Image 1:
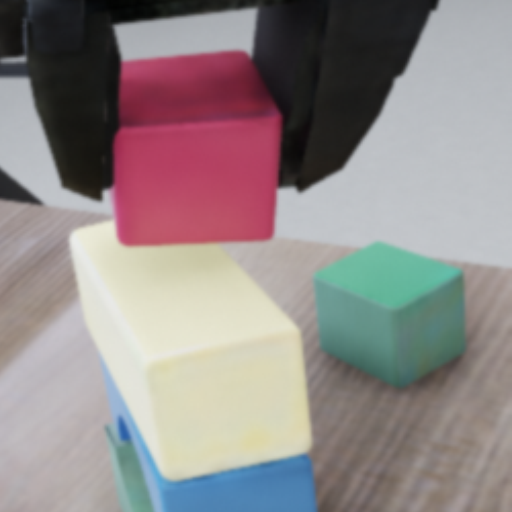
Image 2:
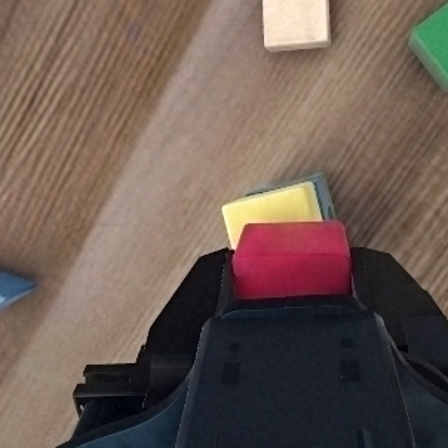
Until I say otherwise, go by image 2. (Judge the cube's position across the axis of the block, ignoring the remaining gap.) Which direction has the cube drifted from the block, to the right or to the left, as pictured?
It has drifted to the right.

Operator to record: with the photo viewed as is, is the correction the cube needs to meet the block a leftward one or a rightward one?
Leftward

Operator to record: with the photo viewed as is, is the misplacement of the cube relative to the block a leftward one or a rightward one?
Rightward

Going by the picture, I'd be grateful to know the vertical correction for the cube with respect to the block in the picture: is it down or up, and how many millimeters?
Down, 8.2 mm

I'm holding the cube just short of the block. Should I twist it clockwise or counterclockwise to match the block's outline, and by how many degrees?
Counterclockwise, 12 degrees.

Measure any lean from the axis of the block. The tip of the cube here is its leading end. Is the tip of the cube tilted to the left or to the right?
The tip is tilted to the left.

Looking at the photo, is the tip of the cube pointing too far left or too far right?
It's pointing too far left.

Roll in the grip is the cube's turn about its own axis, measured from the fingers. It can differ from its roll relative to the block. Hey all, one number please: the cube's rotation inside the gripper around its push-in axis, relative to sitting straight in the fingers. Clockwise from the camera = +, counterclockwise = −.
2°

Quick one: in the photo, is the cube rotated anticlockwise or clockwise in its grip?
It's rotated clockwise in its grip.

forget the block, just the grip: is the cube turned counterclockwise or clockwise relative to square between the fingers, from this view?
clockwise

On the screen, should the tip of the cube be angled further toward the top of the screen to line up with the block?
No

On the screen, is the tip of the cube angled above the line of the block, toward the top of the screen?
Yes

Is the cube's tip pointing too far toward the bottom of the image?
No
